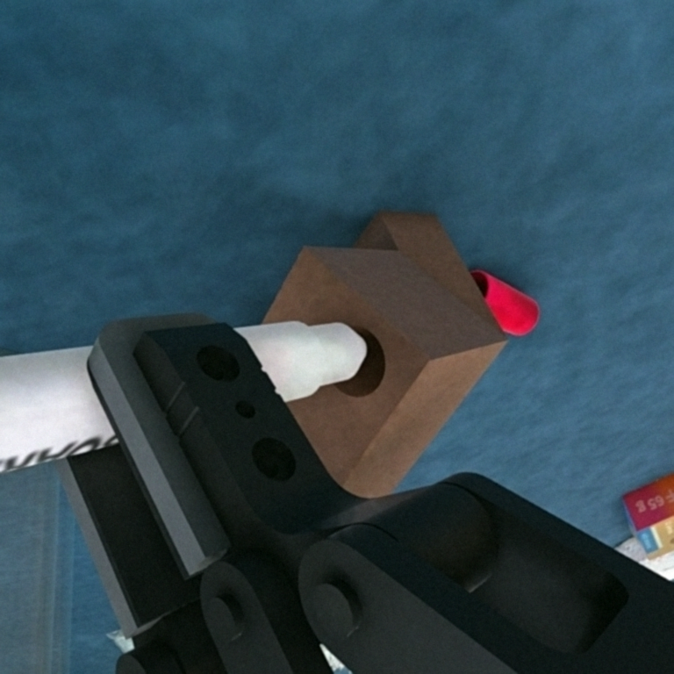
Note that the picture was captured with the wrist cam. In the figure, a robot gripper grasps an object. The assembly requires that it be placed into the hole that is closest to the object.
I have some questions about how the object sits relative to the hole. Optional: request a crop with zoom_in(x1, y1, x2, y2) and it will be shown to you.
zoom_in(190, 220, 420, 450)
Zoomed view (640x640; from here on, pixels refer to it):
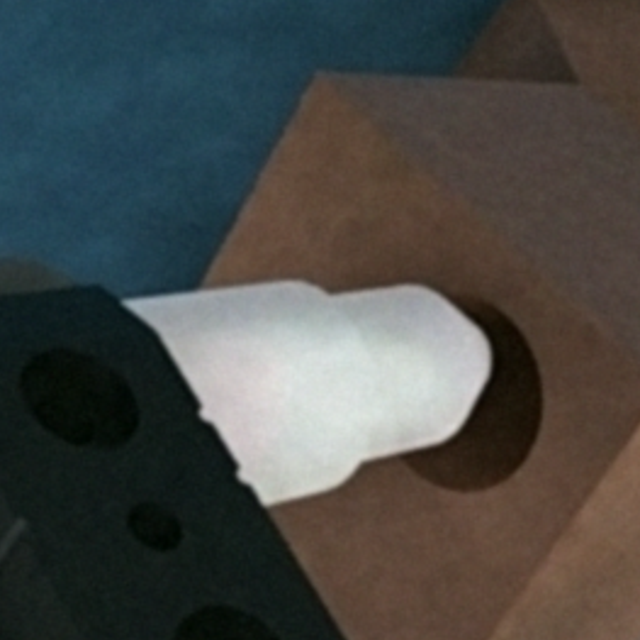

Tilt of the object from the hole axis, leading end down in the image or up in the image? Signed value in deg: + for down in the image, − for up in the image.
0

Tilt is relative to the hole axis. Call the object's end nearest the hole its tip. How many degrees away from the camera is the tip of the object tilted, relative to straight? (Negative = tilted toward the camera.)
-8°

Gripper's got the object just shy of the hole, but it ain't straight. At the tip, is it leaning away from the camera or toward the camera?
Toward

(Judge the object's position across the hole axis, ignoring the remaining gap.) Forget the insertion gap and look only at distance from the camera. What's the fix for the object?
Move it away from the camera.

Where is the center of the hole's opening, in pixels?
(456, 392)

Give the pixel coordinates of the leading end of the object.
(463, 356)

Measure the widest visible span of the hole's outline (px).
202

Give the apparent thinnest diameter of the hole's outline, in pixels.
164

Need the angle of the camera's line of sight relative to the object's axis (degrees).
41

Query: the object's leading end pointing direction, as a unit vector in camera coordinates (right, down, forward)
[0.67, -0.11, 0.73]

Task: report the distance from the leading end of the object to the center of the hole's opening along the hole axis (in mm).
2.1

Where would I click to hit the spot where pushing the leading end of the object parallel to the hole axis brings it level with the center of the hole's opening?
(476, 353)

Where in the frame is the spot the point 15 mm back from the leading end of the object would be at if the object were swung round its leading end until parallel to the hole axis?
(355, 376)

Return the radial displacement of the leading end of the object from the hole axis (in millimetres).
4.0
